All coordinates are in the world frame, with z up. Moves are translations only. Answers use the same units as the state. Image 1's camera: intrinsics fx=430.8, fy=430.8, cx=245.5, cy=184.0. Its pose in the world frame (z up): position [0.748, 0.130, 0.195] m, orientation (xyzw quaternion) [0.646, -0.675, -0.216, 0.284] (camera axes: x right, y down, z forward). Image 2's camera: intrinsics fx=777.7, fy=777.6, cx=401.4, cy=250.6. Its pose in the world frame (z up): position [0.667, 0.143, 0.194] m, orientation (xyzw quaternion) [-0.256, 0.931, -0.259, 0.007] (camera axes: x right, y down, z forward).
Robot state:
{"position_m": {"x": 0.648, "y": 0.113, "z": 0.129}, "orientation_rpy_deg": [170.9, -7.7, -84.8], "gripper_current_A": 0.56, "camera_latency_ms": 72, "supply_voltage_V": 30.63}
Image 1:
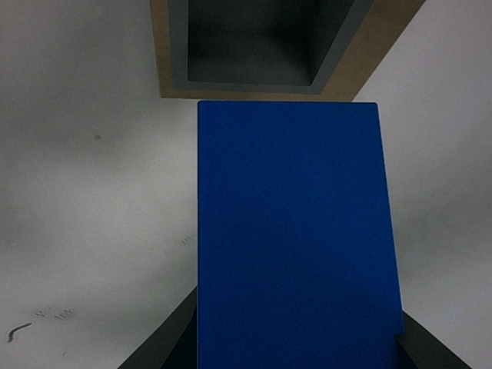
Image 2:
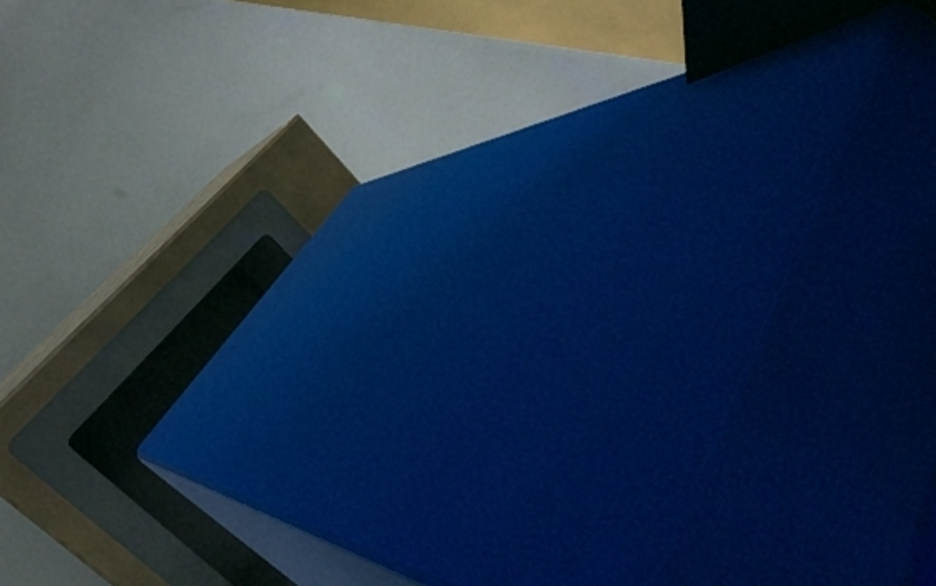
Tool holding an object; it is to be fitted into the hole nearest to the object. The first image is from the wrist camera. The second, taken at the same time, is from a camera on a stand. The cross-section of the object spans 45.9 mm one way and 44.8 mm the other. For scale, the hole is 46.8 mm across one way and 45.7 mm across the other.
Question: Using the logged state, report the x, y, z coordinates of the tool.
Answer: {"x": 0.648, "y": 0.113, "z": 0.129}
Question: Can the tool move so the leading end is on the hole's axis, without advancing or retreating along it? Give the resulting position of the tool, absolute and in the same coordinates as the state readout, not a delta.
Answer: {"x": 0.648, "y": 0.116, "z": 0.129}
